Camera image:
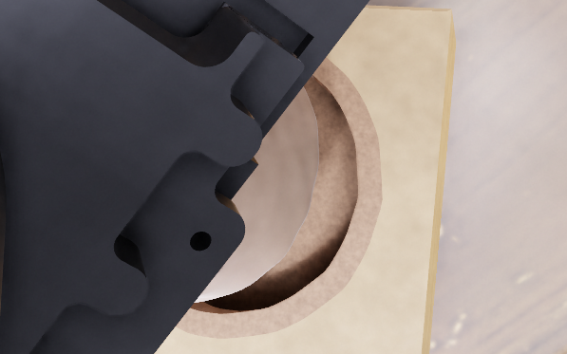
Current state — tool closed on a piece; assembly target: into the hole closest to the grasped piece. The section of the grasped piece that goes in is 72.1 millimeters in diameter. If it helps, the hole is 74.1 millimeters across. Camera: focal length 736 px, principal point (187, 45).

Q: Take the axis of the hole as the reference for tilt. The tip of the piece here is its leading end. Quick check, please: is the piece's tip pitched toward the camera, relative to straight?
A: Yes

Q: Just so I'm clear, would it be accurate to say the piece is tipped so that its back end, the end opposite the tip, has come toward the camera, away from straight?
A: No

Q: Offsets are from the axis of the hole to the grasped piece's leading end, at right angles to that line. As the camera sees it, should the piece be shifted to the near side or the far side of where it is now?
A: the near side
